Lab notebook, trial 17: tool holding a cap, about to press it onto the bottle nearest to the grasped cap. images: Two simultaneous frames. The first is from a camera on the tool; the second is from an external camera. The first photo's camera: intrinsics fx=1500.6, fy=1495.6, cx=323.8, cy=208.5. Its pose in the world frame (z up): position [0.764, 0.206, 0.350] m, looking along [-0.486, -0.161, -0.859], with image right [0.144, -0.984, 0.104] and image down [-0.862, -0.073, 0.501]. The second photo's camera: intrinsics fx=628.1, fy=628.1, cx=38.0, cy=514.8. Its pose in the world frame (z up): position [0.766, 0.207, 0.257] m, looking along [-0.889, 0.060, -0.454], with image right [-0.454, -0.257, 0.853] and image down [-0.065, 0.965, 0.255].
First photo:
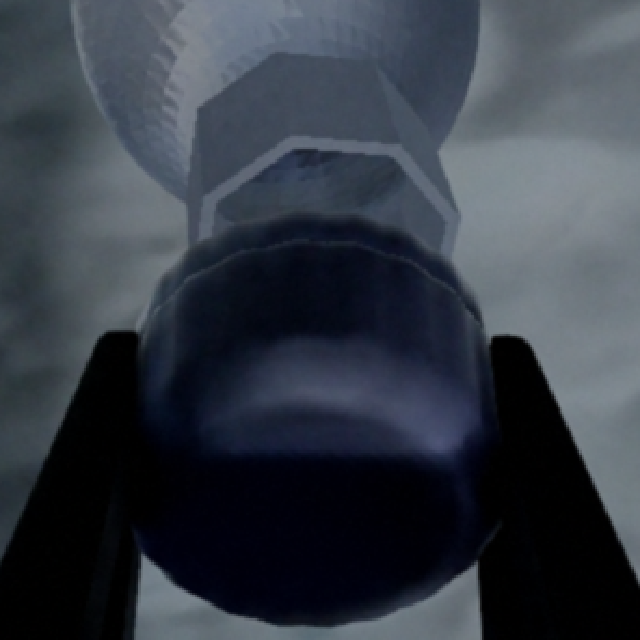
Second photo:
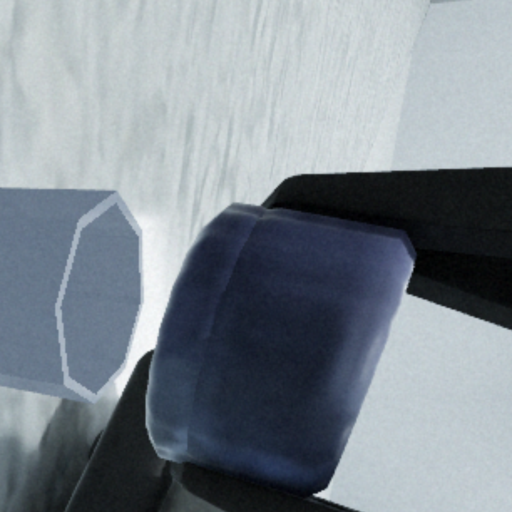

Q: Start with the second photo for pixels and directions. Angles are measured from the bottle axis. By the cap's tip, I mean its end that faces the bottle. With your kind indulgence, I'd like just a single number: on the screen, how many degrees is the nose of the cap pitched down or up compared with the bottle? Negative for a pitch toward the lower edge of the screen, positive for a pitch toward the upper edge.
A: +5°
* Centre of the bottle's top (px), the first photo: (325,253)
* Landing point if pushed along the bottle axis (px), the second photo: (106,325)
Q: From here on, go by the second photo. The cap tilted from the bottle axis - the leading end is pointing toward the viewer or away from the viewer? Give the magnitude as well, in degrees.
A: Toward, 5 deg
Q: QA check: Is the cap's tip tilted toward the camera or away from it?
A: The tip is tilted 5° toward the camera.
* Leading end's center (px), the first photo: (311,337)
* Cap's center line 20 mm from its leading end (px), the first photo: (314,483)
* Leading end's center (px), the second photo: (187,336)
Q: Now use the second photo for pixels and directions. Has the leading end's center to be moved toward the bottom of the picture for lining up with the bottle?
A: No
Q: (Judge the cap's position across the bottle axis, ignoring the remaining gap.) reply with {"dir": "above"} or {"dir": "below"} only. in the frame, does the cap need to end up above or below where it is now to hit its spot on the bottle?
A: {"dir": "above"}
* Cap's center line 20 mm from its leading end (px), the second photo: (335,370)
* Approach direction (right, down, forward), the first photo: [-0.10, -0.50, 0.86]
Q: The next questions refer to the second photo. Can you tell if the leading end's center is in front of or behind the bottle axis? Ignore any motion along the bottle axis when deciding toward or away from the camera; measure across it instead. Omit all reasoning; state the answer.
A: Behind
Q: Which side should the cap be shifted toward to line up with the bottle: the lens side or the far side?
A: the lens side
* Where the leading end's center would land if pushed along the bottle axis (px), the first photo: (300,270)
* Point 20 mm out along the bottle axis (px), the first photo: (347,364)
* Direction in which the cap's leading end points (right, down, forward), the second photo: [-0.88, -0.33, 0.35]
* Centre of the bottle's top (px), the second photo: (105,304)
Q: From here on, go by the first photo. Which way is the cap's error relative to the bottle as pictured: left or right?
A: Left
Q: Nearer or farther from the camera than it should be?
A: farther
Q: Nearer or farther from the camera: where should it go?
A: nearer
